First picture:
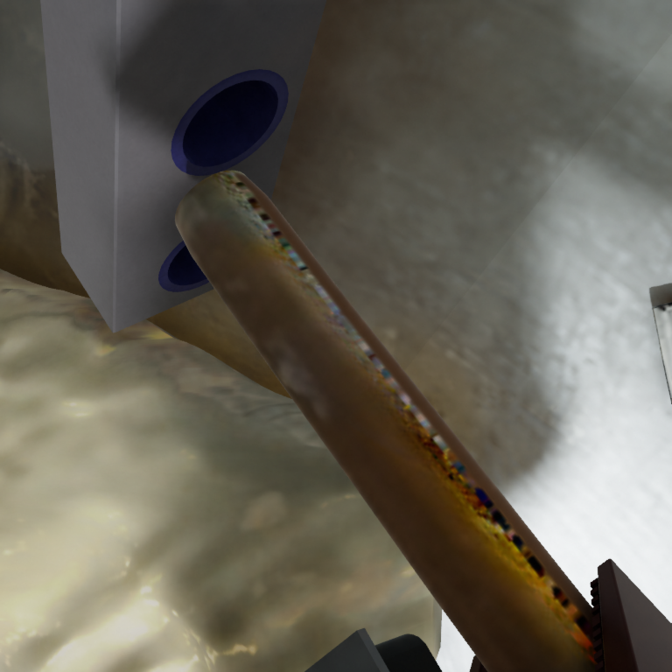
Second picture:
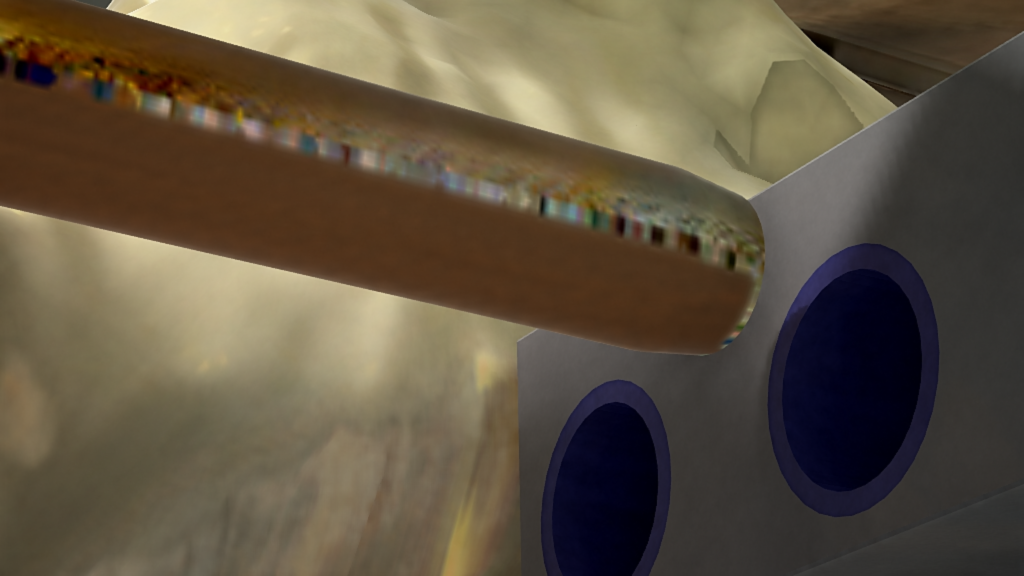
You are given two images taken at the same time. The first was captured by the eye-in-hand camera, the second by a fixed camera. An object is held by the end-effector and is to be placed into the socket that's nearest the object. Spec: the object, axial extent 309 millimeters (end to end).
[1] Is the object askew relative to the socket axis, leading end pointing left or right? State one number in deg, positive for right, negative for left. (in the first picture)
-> -1

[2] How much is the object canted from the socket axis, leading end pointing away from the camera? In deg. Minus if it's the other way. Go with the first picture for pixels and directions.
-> 3

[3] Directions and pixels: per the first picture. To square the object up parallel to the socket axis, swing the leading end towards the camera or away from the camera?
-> Towards

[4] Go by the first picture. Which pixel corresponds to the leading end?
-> x=209, y=198

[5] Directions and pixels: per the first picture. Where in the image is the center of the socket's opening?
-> x=231, y=125

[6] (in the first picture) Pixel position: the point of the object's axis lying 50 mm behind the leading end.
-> x=307, y=326

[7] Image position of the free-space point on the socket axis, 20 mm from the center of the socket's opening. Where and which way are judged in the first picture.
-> x=268, y=173

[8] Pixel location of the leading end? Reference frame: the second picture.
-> x=722, y=277

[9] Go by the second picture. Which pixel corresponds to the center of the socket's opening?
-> x=849, y=381

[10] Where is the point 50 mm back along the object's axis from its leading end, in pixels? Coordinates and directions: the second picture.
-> x=430, y=206

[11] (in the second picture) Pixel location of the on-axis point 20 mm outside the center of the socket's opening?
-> x=734, y=359

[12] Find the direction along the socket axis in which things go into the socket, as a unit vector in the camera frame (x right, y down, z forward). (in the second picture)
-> [0.86, 0.17, 0.47]

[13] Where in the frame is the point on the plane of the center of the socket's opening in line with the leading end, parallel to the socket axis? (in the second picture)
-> x=808, y=295

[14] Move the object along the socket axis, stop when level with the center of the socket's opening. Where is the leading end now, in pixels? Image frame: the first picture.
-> x=181, y=160

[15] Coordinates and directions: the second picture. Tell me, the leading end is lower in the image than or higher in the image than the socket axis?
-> Higher

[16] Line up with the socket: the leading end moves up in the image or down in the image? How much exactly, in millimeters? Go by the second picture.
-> Down, 11 mm
